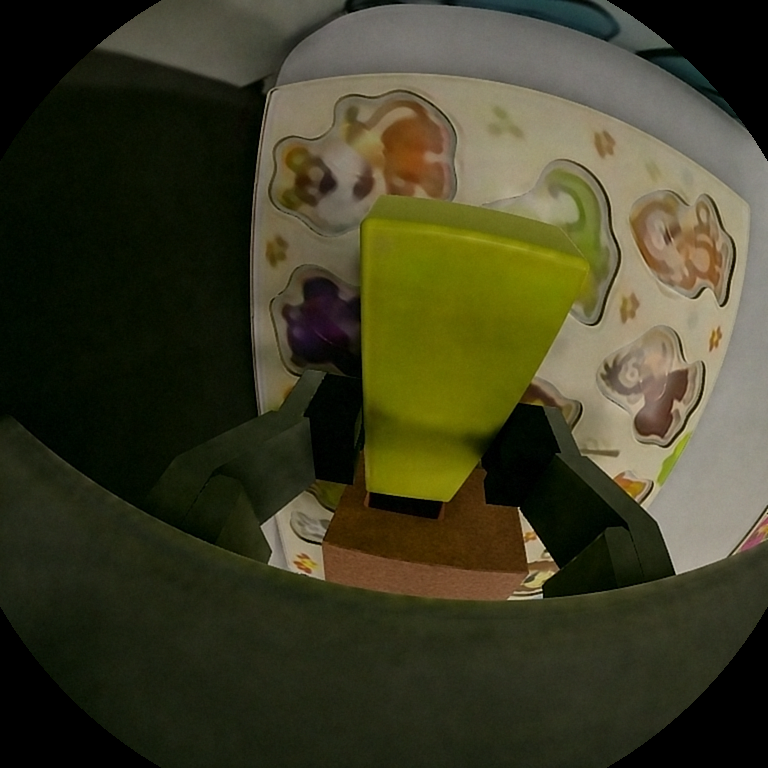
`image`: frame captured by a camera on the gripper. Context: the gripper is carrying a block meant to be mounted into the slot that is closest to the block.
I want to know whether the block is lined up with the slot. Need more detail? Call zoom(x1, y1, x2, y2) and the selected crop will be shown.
zoom(180, 200, 630, 650)
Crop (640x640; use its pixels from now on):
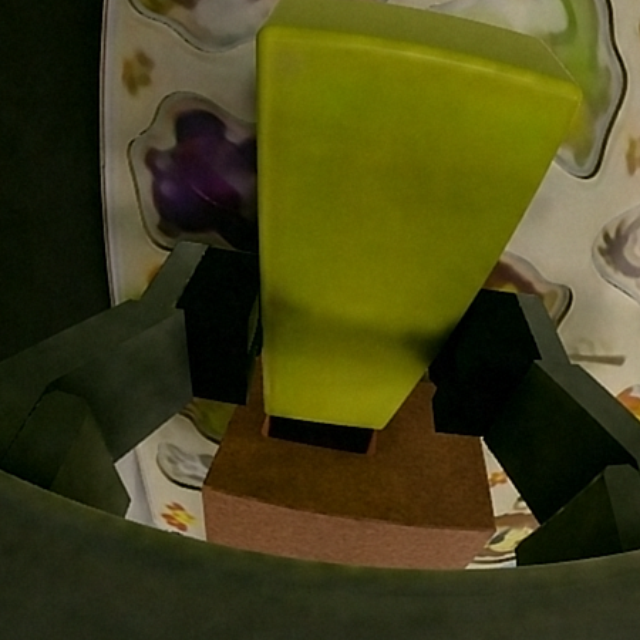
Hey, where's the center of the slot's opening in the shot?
(321, 427)
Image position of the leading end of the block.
(326, 399)
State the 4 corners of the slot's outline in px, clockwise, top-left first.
(271, 399), (377, 418), (375, 455), (260, 434)
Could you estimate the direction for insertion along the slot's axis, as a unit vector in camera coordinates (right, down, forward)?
[-0.09, 0.90, 0.43]
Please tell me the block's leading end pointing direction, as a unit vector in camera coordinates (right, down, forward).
[-0.04, 0.63, 0.78]
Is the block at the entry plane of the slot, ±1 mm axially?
No
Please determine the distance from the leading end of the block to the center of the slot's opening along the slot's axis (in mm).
12.0 mm
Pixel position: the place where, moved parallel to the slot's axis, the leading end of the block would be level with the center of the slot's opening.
(320, 431)
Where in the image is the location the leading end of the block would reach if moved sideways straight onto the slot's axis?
(327, 395)
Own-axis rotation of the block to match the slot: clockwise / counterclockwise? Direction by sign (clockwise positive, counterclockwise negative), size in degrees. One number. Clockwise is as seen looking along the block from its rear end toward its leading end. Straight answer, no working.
4
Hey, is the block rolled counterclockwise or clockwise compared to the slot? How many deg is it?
Counterclockwise, 4°
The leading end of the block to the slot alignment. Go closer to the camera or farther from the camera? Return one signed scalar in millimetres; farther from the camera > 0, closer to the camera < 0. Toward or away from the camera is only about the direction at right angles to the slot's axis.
1.6
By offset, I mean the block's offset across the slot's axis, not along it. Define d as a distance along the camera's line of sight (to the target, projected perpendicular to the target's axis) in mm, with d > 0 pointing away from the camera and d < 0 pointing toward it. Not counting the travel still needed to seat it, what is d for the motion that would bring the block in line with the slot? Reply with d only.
1.6
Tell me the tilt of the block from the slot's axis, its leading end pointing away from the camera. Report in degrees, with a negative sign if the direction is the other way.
26
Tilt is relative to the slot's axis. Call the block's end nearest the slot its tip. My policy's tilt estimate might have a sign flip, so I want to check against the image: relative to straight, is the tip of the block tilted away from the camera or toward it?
The tip is tilted away from the camera.
